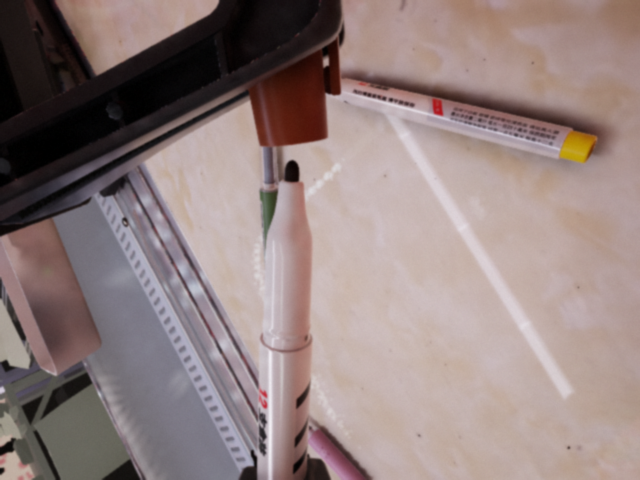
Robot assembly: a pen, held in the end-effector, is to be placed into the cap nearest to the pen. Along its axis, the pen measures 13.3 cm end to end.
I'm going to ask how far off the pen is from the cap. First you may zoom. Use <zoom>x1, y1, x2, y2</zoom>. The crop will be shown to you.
<zoom>150, 100, 390, 340</zoom>
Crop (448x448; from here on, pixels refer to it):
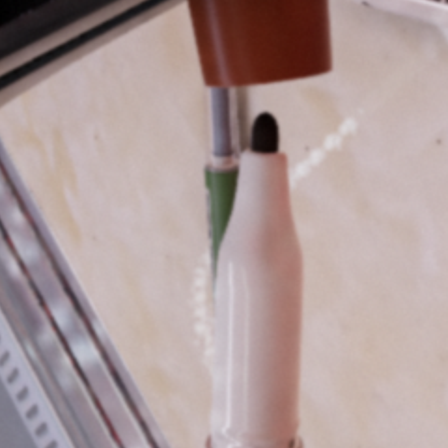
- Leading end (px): [265, 112]
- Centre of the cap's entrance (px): [269, 78]
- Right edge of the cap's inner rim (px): [325, 71]
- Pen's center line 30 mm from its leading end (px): [255, 418]
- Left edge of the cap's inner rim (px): [212, 85]
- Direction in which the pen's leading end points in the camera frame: [0.05, -0.95, -0.30]
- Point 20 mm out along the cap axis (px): [298, 303]
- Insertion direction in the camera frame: [-0.12, -0.95, -0.30]
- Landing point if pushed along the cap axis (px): [261, 77]
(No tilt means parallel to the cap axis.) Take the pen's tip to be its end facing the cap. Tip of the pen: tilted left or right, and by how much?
Right by 10°
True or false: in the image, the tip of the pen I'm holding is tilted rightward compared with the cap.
True
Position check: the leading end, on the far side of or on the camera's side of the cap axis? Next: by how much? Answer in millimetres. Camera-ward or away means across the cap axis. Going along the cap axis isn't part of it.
Unclear from this view: probably between 5 mm to the camera's side and 5 mm to the far side. I'd look again from closer, or from another side.
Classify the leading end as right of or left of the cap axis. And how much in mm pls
Left, 1 mm
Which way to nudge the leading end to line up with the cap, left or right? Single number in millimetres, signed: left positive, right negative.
-1
